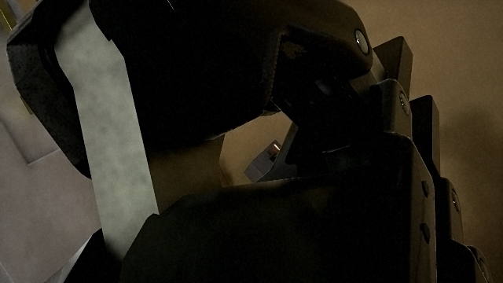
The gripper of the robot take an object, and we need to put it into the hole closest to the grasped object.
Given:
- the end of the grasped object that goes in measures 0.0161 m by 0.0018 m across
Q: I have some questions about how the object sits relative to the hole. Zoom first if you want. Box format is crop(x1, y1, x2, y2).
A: crop(230, 120, 330, 220)
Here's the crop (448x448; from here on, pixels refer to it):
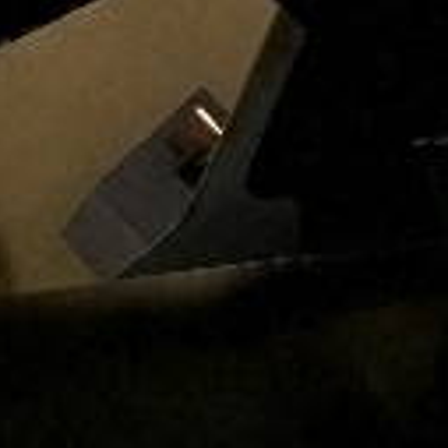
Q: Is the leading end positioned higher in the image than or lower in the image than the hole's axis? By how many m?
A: 0.0036 m higher
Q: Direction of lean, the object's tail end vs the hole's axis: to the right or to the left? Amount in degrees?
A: Unclear from this view: probably between 15° left and 18° right. I'd look again from closer, or from another side.
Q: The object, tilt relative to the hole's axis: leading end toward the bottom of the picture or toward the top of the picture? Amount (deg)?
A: Hard to tell from this view: probably between 29° up and 4° down. I'd look again from closer, or from another side.
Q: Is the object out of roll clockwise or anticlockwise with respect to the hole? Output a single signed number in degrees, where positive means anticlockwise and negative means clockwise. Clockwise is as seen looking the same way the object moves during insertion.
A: 1
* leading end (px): (199, 176)
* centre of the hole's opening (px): (228, 202)
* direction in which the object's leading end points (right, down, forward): [-0.12, 0.18, 0.98]
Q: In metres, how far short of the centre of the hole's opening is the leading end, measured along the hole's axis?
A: Can't tell exactly from nearly end-on: about 0.0000 to 0.0230 m. A side view would settle it.
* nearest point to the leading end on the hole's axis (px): (230, 200)
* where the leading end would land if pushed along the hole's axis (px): (197, 178)
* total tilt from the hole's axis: 2°
